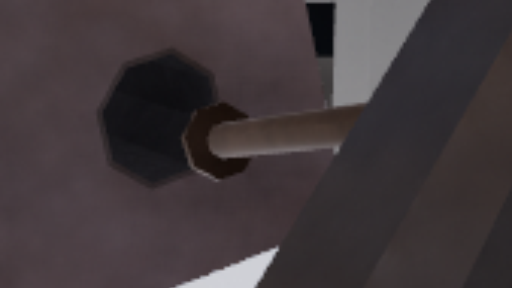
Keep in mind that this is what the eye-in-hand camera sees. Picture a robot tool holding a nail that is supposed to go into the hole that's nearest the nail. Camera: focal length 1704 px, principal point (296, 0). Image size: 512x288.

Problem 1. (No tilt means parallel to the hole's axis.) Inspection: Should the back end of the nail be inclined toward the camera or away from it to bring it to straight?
The back end should be inclined 8° away from the camera.
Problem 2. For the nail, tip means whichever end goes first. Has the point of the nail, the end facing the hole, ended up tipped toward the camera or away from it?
Away from it
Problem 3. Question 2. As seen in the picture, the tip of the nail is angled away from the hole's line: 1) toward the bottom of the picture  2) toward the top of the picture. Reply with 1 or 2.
1
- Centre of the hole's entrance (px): (161, 118)
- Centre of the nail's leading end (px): (217, 141)
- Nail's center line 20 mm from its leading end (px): (324, 128)
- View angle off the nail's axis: 23°
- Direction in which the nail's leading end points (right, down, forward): [-0.44, 0.12, 0.89]
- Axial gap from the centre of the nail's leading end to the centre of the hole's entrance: 12.1 mm
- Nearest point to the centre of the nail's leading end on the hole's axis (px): (223, 139)
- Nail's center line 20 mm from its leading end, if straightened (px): (341, 183)
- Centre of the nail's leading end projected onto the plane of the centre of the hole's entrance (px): (155, 120)
